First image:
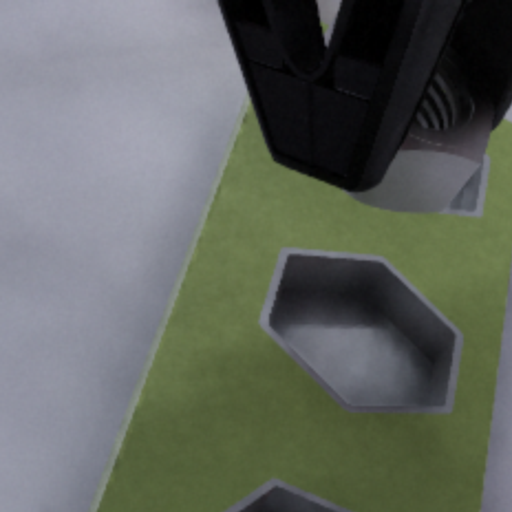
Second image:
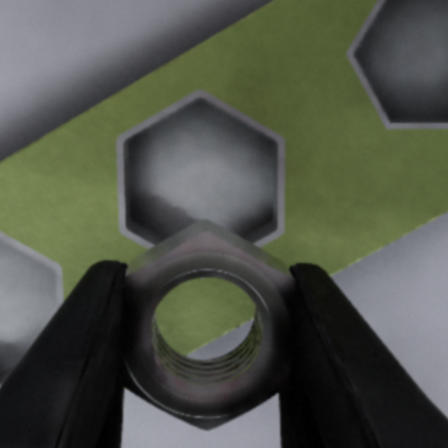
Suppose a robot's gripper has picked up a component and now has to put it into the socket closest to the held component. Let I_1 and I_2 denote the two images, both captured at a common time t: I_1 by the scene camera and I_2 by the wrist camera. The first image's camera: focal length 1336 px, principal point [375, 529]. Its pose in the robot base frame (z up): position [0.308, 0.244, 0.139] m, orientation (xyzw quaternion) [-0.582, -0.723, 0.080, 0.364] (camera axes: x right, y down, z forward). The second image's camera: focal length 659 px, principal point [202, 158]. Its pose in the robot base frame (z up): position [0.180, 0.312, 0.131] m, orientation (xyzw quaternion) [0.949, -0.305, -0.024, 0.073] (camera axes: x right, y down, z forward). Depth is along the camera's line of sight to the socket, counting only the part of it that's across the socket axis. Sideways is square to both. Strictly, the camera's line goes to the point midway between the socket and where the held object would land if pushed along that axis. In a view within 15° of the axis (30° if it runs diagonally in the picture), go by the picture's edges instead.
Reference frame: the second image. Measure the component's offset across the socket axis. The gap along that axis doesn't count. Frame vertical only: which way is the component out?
Toward the bottom
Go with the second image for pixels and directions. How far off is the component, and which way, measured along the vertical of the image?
13.4 mm toward the bottom
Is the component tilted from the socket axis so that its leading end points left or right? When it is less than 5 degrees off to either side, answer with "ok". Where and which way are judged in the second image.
ok
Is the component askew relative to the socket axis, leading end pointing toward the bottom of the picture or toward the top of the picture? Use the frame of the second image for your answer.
Down
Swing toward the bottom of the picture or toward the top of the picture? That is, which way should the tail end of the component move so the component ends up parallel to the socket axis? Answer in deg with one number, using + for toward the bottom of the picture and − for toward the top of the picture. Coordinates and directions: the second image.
5
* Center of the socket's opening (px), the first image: [366, 329]
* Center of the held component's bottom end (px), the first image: [370, 144]
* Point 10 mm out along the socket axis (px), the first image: [396, 282]
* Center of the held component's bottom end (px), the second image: [205, 307]
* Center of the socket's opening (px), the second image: [201, 186]
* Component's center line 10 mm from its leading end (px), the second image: [206, 330]
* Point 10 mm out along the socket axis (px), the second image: [200, 197]
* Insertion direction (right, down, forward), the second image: [0.00, -0.15, 0.99]
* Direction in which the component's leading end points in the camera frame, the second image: [-0.01, -0.07, 1.00]
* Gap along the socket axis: 23.9 mm
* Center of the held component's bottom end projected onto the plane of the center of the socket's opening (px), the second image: [204, 258]
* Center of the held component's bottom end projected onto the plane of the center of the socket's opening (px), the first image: [299, 267]
